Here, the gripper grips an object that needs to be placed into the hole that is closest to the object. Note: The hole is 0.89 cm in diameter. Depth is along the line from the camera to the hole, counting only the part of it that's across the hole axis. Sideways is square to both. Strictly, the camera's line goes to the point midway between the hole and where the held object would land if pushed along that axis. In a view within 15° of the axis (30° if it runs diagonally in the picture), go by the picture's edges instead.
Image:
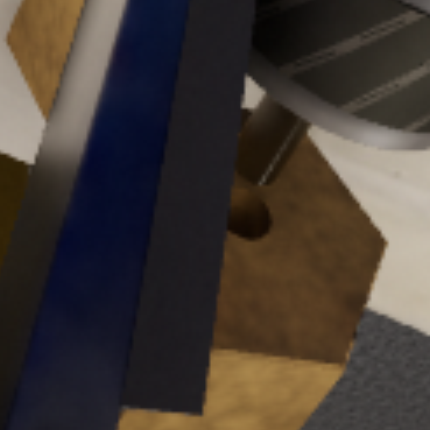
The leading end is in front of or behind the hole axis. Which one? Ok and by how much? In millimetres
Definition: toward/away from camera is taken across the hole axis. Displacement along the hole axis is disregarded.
Behind, 5.9 mm

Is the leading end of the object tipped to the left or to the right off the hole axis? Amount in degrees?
0°

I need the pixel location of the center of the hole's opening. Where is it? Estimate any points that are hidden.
(243, 212)

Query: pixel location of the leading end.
(252, 165)

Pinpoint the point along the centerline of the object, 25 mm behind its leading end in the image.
(327, 46)

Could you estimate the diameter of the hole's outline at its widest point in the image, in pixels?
62 px

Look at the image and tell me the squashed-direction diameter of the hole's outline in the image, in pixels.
45 px

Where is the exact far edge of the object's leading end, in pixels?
(262, 149)

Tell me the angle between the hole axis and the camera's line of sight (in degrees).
46°

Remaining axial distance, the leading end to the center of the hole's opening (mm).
2.9 mm

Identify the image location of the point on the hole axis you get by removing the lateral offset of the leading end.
(252, 199)

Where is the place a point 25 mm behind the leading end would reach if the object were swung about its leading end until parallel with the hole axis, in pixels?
(326, 46)
